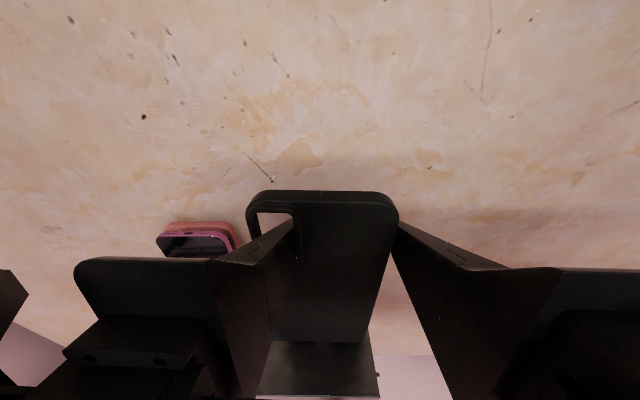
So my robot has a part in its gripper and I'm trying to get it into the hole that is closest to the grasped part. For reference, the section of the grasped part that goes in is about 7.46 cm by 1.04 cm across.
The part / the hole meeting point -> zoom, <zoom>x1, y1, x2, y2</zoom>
<zoom>210, 160, 440, 390</zoom>
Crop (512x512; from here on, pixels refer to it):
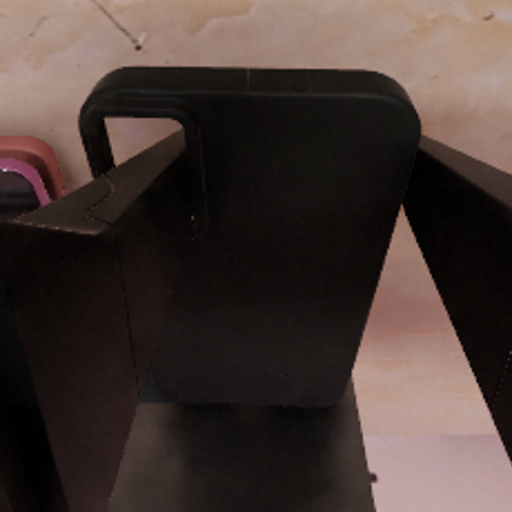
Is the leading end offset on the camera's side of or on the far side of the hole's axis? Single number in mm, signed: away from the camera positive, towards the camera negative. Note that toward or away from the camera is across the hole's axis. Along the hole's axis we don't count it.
-8
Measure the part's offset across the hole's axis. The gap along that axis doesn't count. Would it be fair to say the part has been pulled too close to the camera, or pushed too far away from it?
pulled
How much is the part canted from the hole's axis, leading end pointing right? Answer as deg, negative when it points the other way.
-1
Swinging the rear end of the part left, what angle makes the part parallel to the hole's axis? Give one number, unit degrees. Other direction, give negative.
1
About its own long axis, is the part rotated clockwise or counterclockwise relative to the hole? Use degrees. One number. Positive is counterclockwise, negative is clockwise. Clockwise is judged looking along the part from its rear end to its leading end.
-2
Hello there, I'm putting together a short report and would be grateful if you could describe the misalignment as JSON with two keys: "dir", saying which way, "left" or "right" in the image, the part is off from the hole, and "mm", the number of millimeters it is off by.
{"dir": "right", "mm": 22}
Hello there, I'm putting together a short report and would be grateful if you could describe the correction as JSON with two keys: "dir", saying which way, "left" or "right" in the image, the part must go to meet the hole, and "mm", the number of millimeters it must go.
{"dir": "left", "mm": 22}
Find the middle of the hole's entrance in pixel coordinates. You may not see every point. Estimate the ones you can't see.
(193, 386)
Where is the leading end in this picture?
(248, 390)
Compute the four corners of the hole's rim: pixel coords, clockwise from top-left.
(108, 370), (283, 370), (285, 404), (99, 403)
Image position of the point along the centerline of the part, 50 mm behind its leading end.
(248, 326)
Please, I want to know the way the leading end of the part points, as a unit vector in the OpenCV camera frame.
[0.01, 0.83, 0.55]
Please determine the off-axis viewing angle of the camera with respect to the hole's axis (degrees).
22°
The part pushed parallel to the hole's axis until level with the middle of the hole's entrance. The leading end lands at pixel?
(248, 395)
